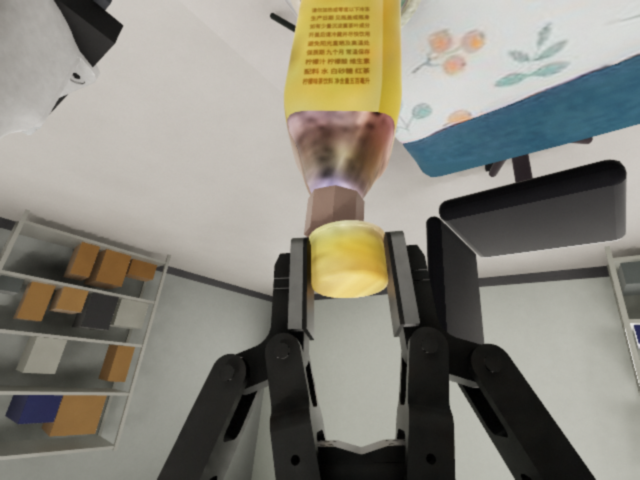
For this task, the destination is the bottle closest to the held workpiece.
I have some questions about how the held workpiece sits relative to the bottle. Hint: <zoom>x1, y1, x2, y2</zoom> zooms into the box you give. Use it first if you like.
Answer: <zoom>250, 170, 410, 330</zoom>
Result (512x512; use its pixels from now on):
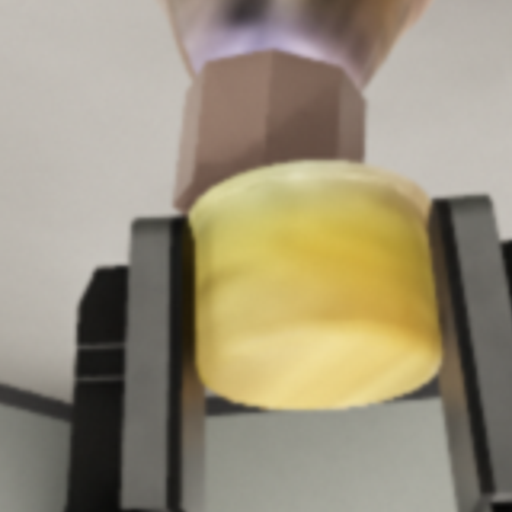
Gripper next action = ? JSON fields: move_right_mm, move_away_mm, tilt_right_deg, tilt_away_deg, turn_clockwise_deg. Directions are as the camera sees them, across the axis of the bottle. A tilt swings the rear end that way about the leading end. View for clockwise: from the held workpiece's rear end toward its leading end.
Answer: {"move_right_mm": -6.0, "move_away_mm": 6.6, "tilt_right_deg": -7, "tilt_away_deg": 4, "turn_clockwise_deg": 0}
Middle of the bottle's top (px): [265, 211]
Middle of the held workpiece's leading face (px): [309, 219]
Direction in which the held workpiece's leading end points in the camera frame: [-0.03, -0.89, 0.45]
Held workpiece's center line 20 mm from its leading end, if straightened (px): [299, 364]
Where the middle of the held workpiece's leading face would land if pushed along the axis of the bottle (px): [310, 195]
